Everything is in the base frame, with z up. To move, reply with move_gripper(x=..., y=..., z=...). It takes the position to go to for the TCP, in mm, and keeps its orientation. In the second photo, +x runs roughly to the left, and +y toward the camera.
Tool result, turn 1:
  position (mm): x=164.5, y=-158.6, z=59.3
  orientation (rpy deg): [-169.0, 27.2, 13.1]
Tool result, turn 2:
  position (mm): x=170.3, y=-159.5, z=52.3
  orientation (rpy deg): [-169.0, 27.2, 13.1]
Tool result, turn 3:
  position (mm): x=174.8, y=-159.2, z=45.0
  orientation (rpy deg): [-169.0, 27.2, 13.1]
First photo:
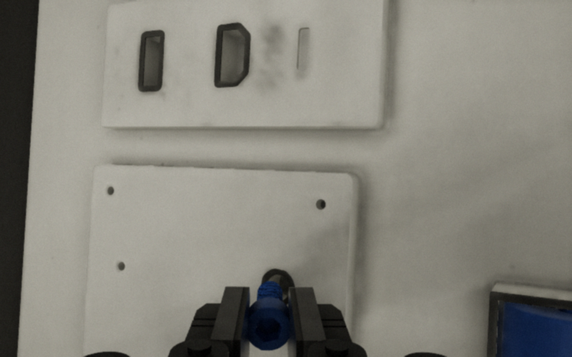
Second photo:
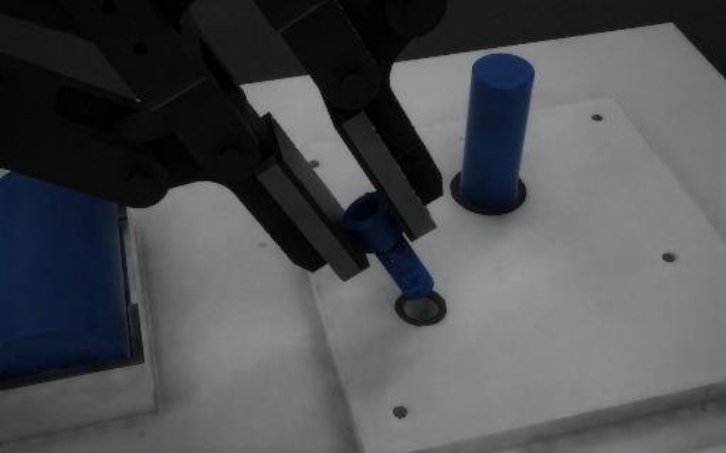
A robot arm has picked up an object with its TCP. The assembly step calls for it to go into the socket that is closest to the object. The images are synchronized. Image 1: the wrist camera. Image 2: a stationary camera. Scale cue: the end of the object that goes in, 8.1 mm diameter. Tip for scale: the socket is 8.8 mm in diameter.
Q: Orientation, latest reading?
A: [-169.0, 27.2, 13.1]
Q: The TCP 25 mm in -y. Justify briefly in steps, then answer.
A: Now at x=174.8, y=-159.2, z=45.0
Move by x=0.0, y=-25.0, z=0.0
x: 174.8 + 0.0 = 174.8
y: -159.2 - 25.0 = -184.2
z: 45.0 + 0.0 = 45.0
Final answer: move_gripper(x=174.8, y=-184.2, z=45.0)
